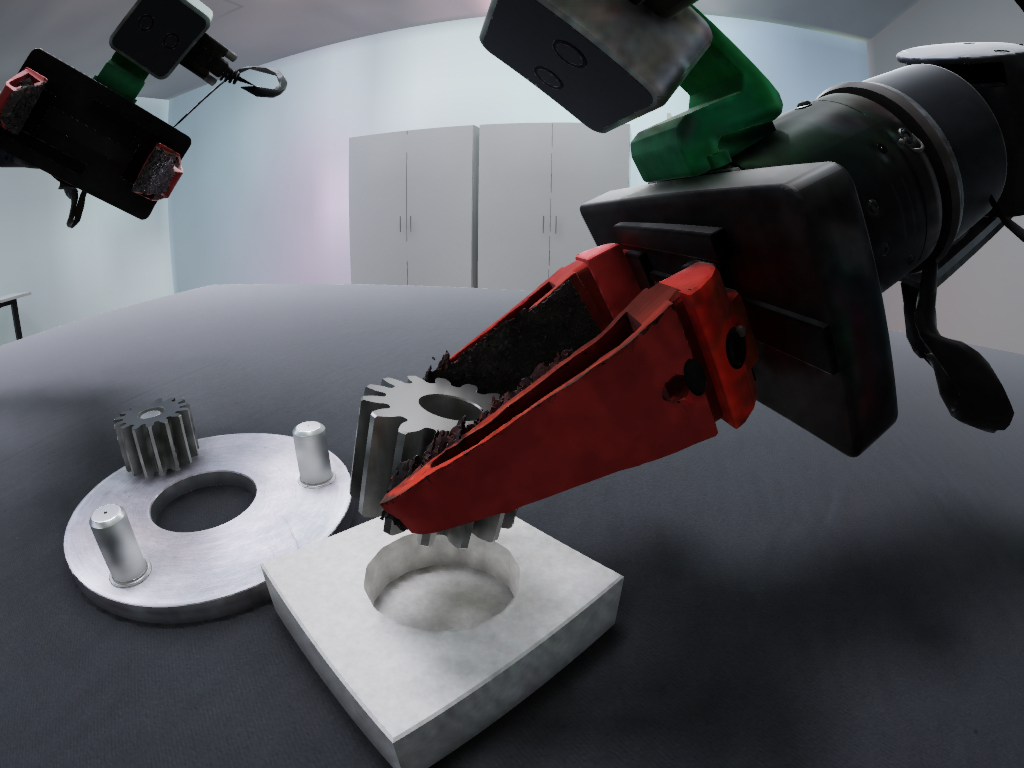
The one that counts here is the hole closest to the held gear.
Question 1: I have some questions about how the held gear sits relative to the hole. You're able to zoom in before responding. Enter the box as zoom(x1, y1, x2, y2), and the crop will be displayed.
zoom(180, 310, 580, 710)
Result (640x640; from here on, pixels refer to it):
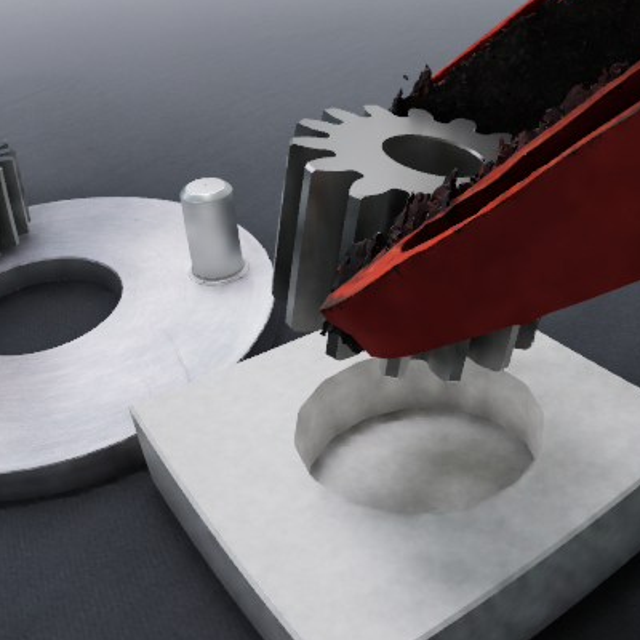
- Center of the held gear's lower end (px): [405, 301]
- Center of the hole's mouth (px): [418, 422]
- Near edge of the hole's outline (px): [427, 514]
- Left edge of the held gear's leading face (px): [271, 281]
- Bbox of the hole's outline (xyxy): [295, 350, 543, 513]
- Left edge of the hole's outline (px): [293, 428]
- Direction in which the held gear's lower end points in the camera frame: [-0.23, 0.93, 0.28]
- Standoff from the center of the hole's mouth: 28 mm
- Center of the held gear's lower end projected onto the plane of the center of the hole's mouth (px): [415, 432]
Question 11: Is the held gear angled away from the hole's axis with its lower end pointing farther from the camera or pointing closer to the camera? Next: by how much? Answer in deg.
Closer, 1°
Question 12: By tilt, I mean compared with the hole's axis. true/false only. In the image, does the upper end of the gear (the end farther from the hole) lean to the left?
false
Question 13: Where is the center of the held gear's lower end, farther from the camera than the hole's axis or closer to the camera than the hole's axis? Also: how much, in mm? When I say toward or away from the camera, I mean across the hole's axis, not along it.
Closer, 2 mm
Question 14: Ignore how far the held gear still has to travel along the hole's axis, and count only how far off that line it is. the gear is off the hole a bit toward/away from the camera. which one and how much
toward, 2 mm
